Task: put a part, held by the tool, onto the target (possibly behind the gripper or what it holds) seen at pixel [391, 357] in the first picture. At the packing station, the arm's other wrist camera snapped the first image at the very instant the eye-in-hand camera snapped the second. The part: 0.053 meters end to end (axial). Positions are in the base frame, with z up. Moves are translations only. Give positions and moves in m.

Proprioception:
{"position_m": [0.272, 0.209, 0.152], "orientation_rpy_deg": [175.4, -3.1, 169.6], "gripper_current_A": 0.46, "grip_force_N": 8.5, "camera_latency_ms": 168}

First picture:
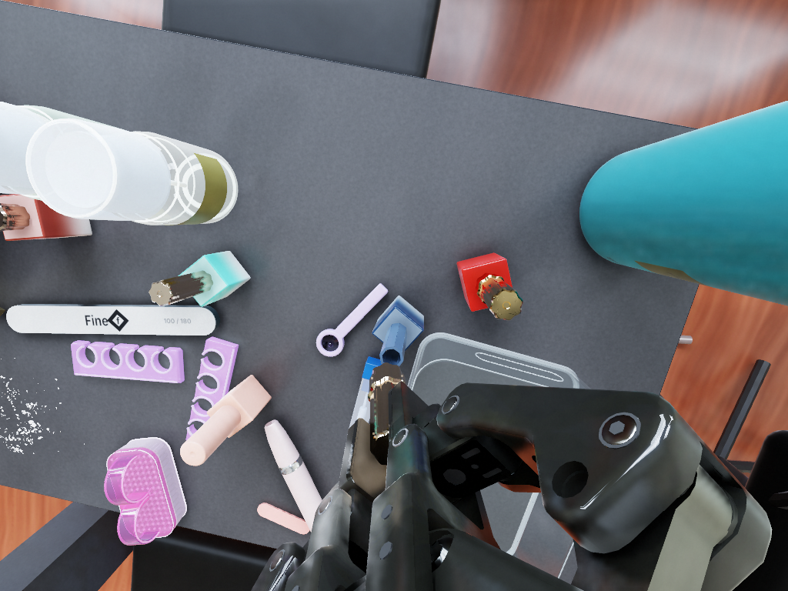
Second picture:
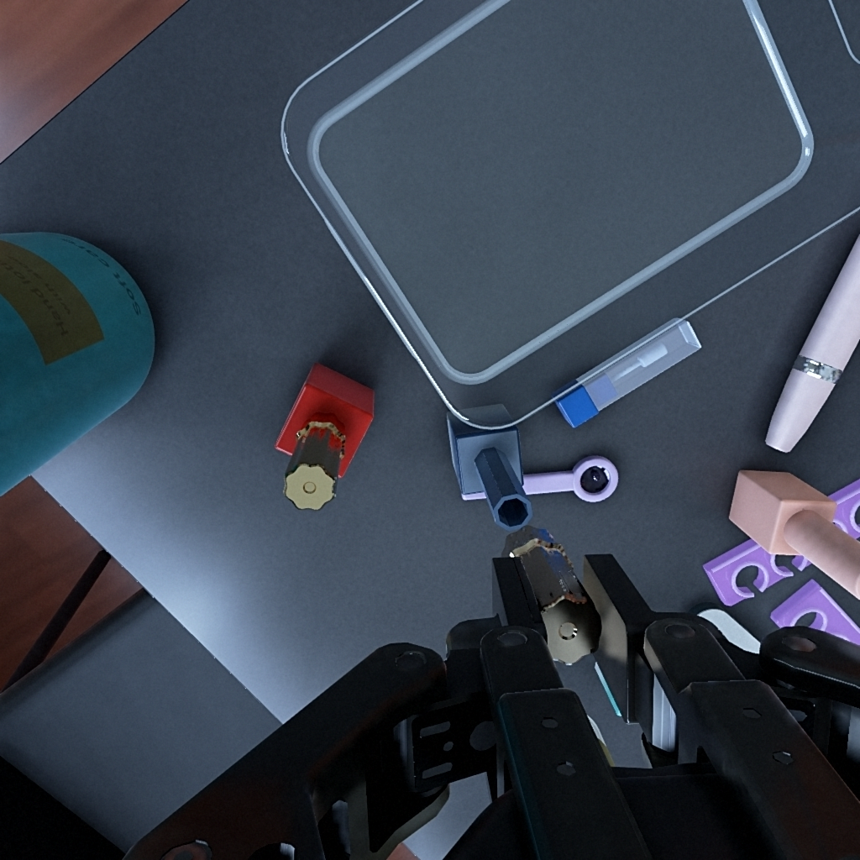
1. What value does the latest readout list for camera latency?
168 ms
